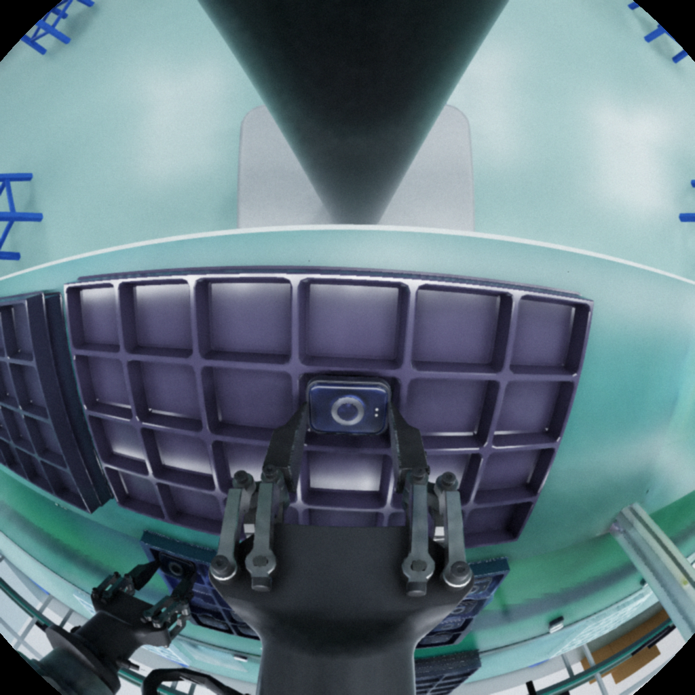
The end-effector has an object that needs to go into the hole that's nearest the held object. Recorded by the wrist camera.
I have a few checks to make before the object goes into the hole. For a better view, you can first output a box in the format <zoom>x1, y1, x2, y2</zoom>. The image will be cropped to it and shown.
<zoom>240, 320, 440, 520</zoom>
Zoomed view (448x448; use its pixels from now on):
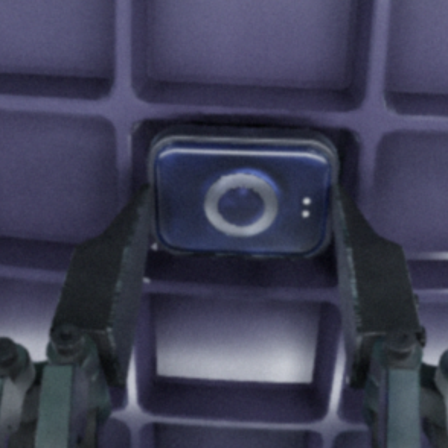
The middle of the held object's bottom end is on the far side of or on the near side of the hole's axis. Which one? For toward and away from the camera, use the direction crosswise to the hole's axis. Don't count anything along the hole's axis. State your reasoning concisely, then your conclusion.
Leading end at [242, 187], hole at [242, 210]
Gap along the axis ≈ 9.5 mm
Pushed straight in, it lands at [243, 174]
Its miss has a component of 36.8 px to the near side
Scale that way ≈ 3.0 px/mm
Offset = 36.8 / 3.0 = 12.3 mm
Answer: near side
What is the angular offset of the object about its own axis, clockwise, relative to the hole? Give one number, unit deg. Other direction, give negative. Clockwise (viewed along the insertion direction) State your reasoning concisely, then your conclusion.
Across its leading end, its midline runs from [152, 183] to [332, 190]
Matched to the hole, that would run from [152, 182] to [332, 191]
So it's rolled about 1° counterclockwise
Answer: -1
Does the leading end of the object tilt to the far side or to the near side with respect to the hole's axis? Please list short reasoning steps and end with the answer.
Leading end at [242, 187]
10 mm back along its center line: [241, 205]
If it were straight, that would be at [241, 203]
The difference has a component of 2.0 px to the far side
At about 3.29 px/mm, that's 2.0 / 3.29 = 0.6 mm
Its tail end leans asin(0.6 / 10) = 3° that way, so its leading end points to the near side
Answer: near side
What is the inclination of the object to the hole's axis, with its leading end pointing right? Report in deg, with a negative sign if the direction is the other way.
0
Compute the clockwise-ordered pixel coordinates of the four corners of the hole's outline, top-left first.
[129, 117], [364, 128], [344, 291], [132, 281]
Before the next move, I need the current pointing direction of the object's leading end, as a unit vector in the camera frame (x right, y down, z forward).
[0.03, -0.32, 0.95]
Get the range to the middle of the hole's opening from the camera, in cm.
21.1 cm
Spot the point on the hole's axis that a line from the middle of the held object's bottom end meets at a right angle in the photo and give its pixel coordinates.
[241, 225]
